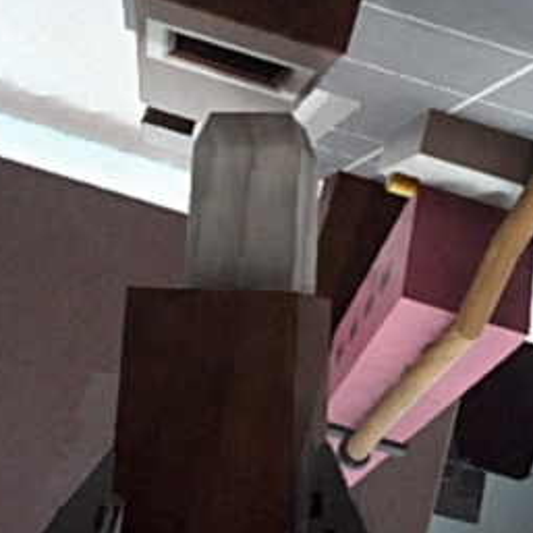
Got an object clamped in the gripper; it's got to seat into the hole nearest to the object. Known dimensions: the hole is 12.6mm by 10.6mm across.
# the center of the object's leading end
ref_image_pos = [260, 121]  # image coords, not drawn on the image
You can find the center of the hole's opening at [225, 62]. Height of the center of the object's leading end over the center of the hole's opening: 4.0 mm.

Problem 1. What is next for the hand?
Tilt the object's tail end 14 degrees left, pivoting on its leading end. Turn it 17 degrees clockwise, as seen from its tail end. Shift the object 4.9 mm left and 2.2 mm to the near side. Then slide it straight in.
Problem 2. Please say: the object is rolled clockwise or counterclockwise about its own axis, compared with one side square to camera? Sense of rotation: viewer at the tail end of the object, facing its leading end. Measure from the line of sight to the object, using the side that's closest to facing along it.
Counterclockwise
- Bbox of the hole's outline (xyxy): [167, 30, 290, 91]
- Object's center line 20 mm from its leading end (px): [249, 338]
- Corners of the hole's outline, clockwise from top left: [169, 30], [290, 68], [274, 91], [167, 57]
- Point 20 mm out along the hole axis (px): [160, 270]
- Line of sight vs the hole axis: 79 degrees
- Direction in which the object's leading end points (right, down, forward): [0.04, -0.96, 0.28]
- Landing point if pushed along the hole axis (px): [272, 81]
